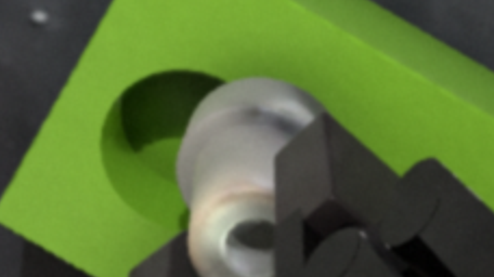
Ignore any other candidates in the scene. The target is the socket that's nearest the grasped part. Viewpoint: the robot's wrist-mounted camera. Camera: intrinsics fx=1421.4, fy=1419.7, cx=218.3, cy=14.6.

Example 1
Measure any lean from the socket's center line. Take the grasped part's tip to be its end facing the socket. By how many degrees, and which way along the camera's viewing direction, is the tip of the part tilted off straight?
8° toward the camera

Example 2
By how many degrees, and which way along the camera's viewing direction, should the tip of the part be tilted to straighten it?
8° away from the camera

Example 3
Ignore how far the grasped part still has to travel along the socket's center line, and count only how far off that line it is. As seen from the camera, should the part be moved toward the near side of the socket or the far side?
far

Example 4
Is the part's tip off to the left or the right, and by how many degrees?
The right, 2°

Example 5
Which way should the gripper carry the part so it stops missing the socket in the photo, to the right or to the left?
It should carry it to the left.

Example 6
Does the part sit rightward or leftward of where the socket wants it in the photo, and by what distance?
Rightward, 10 mm

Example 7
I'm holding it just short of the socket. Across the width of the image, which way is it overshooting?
To the right.
